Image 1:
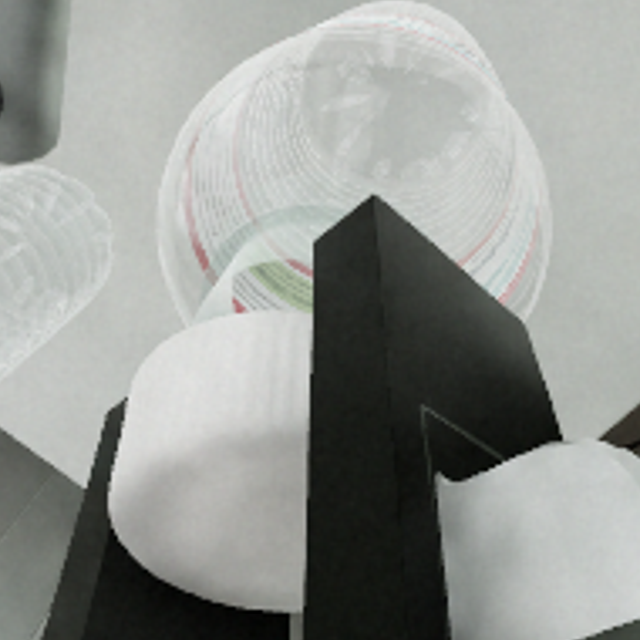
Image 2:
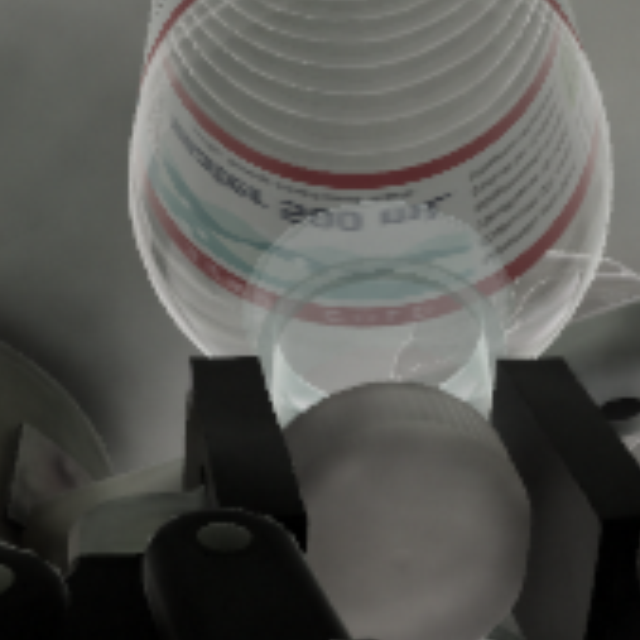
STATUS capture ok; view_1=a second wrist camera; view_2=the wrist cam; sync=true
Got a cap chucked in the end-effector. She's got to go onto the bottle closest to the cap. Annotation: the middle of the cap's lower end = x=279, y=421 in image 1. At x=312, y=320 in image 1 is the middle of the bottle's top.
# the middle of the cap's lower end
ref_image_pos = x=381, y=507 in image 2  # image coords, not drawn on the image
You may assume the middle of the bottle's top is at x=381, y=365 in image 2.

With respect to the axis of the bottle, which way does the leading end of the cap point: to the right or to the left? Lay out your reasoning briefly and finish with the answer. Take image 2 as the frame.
Leading end at x=381, y=507
10 mm back along its center line: x=400, y=554
If it were straight, that would be at x=384, y=581
The difference has a component of 16.8 px to the right
At about 10.4 px/mm, that's 16.8 / 10.4 = 1.6 mm
Its tail end leans asin(1.6 / 10) = 9° that way, so its leading end points to the left
Final answer: Left

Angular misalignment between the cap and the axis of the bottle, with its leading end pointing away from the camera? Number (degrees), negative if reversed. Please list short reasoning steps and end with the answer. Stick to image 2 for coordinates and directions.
If it were straight, the cap would be seen about 46° from end-on
It's seen about 29° from end-on
Its tail end leans 46 - 29 = 17° nearer to the camera, so its leading end points further from the camera
Final answer: 17
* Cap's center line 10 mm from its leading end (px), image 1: x=274, y=521
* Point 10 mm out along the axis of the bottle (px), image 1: x=297, y=360
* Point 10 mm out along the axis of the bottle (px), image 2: x=384, y=426
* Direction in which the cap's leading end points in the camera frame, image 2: [0.03, -0.31, 0.95]
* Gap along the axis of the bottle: 22.1 mm
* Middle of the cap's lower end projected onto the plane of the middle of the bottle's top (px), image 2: x=375, y=364
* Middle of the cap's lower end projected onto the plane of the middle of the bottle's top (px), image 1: x=317, y=317
